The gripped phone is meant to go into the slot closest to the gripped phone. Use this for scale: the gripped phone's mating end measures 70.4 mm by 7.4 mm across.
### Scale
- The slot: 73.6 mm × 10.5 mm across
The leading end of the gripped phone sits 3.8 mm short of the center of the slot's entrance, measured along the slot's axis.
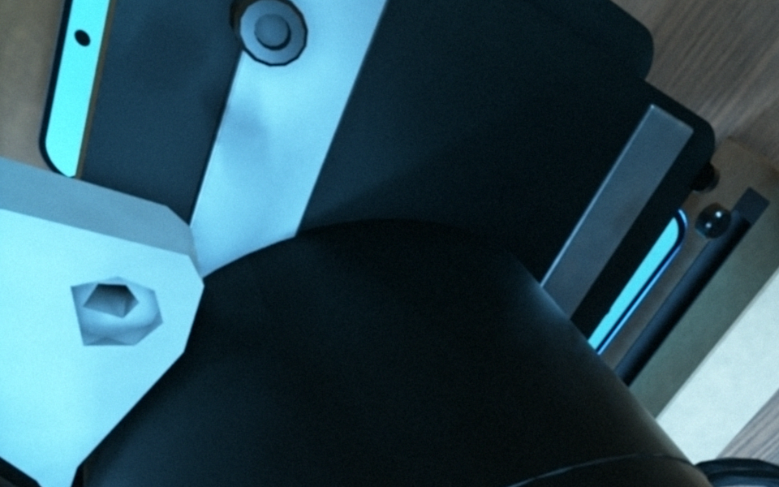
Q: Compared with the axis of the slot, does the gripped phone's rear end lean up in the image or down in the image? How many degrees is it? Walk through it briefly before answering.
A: Leading end at [617, 323]
50 mm back along its center line: [458, 235]
If it were straight, that would be at [454, 246]
The difference has a component of 11.7 px up in the image
At about 3.91 px/mm, that's 11.7 / 3.91 = 3.0 mm
Its rear end leans asin(3.0 / 50) = 3° that way, so its leading end points down in the image
So: 3 degrees up

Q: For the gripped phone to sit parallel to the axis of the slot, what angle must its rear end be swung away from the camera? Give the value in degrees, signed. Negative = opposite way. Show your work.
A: If it were straight, the gripped phone would be seen about 65° from end-on
It's seen about 68° from end-on
Its rear end leans 68 - 65 = 3° farther from the camera, so its leading end points closer to the camera
So: -3

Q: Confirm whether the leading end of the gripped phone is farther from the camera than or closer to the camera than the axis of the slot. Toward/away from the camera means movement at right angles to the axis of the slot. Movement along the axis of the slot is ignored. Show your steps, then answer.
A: Leading end at [617, 323], slot at [651, 338]
Gap along the axis ≈ 3.8 mm
Pushed straight in, it lands at [629, 328]
Its miss has a component of 24.4 px farther from the camera
Scale that way ≈ 1.73 px/mm
Offset = 24.4 / 1.73 = 14.1 mm
So: Farther

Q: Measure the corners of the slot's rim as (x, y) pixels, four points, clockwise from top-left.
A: [734, 209], [751, 224], [580, 450], [575, 425]

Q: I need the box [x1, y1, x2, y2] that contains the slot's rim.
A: [575, 209, 751, 450]

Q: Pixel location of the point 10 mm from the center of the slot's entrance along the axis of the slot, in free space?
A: [619, 323]

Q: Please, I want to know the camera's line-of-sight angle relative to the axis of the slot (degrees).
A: 62

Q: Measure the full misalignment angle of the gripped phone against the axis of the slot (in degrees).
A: 5
